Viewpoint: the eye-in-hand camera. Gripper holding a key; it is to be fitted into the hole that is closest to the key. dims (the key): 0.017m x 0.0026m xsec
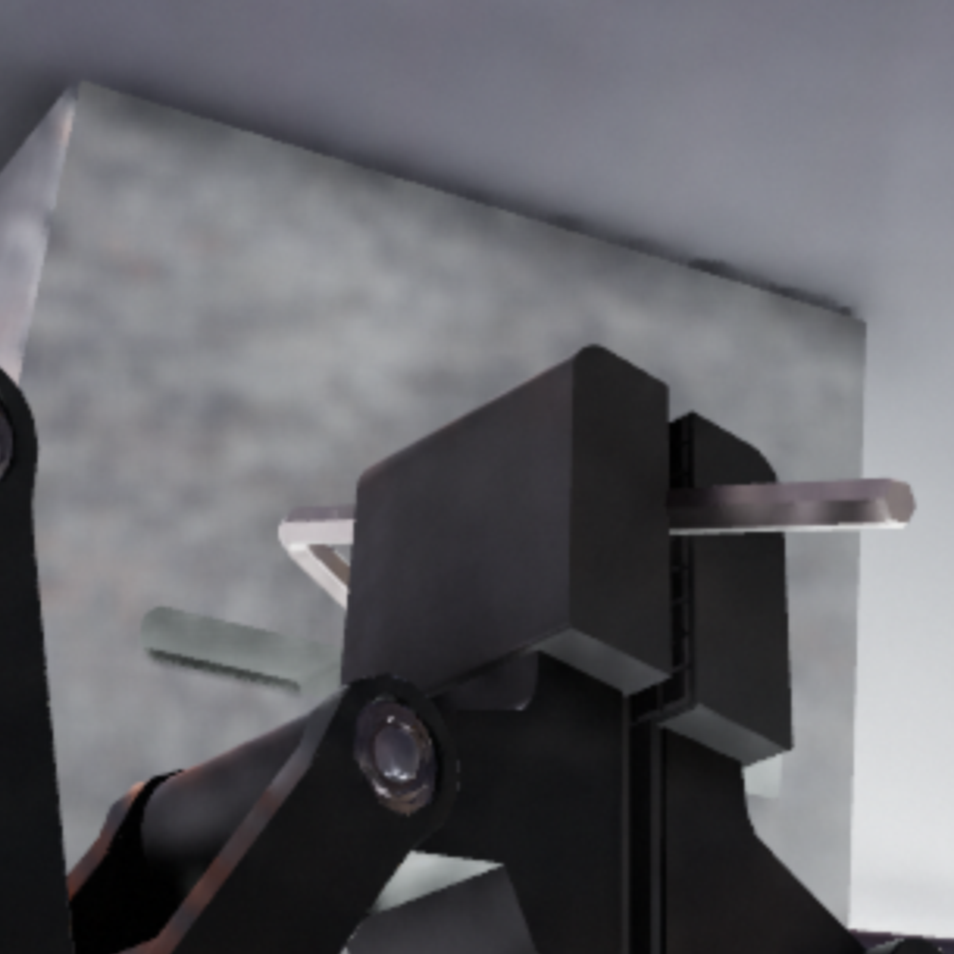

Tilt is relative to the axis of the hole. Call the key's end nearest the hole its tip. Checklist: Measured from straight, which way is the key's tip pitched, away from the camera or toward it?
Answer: The tip is pitched 6.0° toward the camera.
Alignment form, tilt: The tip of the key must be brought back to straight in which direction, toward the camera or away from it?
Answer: The tip must be brought back 6.0° away from the camera.
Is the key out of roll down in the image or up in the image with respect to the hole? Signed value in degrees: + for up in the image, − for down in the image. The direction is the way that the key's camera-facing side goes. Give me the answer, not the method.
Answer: 23.4
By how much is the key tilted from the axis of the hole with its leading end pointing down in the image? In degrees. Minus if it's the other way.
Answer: -15.0
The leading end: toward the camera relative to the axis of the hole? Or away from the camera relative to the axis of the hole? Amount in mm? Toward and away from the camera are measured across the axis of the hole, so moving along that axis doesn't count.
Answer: Toward, 2.9 mm
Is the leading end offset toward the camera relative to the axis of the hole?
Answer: Yes
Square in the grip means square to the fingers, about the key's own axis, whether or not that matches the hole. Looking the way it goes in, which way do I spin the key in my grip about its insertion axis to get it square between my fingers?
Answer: Counterclockwise
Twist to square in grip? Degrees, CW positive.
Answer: -15.7°
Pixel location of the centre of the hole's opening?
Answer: (252, 654)
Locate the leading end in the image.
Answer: (349, 597)
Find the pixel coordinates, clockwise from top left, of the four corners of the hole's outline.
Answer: (145, 602), (364, 653), (357, 705), (136, 656)
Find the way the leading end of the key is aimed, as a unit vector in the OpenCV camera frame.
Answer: [-0.60, 0.17, 0.78]
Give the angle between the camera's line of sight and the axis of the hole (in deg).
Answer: 23.6 degrees
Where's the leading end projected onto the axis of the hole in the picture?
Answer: (387, 587)
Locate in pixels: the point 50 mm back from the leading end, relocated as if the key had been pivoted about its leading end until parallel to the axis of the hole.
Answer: (738, 399)
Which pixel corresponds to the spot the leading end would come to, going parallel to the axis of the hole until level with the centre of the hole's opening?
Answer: (218, 663)
